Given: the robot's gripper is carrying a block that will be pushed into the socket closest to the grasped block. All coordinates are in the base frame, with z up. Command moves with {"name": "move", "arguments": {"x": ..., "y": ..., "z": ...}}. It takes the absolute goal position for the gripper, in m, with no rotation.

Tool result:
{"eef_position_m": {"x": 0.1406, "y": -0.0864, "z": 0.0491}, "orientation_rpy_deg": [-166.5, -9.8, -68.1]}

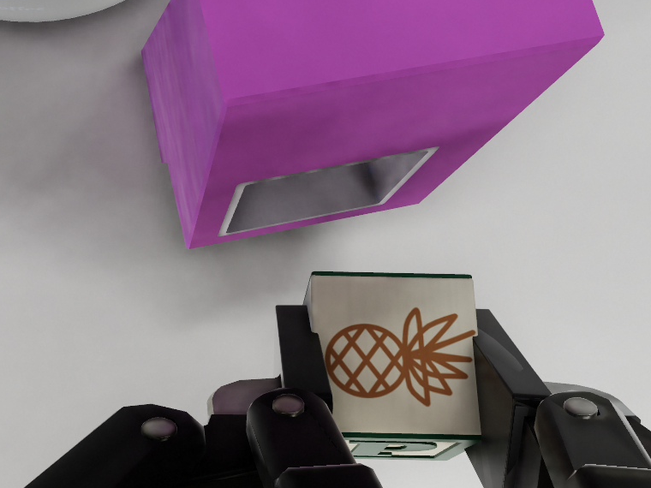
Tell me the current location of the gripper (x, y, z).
{"x": 0.1406, "y": -0.0864, "z": 0.0491}
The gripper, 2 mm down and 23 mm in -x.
{"name": "move", "arguments": {"x": 0.1176, "y": -0.0864, "z": 0.0471}}
